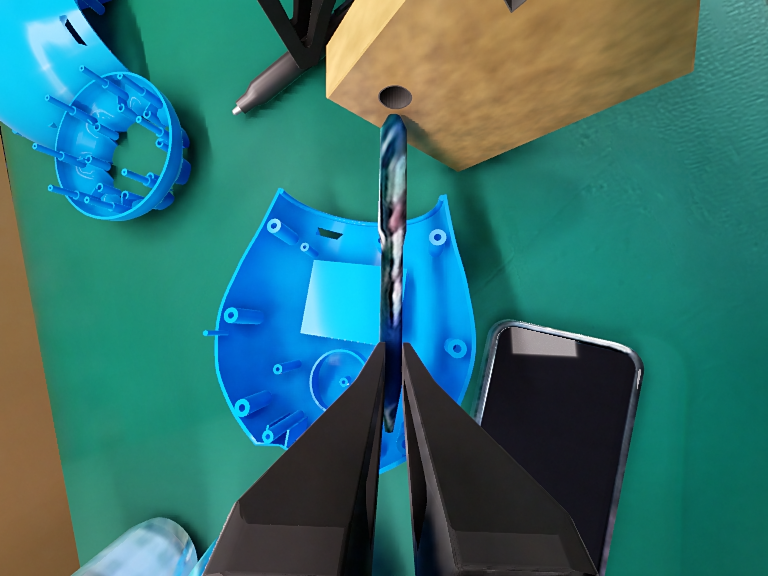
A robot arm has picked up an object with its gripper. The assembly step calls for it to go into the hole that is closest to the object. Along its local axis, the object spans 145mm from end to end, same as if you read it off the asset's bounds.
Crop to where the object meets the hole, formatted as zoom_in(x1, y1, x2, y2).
zoom_in(320, 60, 460, 200)
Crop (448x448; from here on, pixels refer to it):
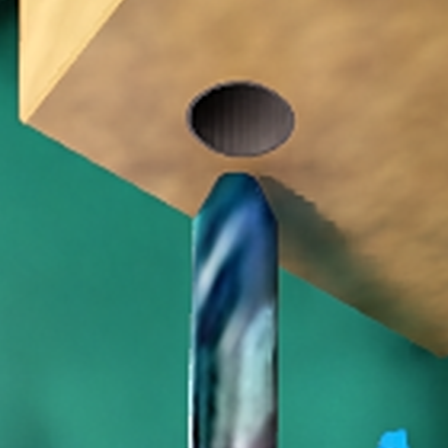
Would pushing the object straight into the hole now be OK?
Not yet. Swing the object's rear end 3° closer to the camera, pivoting on its leading end. Move the object 8 mm closer to the camera. Then slide it straight in.
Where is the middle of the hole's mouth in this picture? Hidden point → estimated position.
(240, 121)
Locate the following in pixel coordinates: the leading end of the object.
(237, 182)
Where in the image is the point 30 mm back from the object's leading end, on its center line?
(234, 399)
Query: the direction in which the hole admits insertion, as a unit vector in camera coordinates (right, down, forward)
[0.00, -1.00, 0.02]
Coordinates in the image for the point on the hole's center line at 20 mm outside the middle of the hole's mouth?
(241, 273)
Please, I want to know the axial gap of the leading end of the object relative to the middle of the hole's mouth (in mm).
2 mm
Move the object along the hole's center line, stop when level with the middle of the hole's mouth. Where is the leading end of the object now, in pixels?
(237, 168)
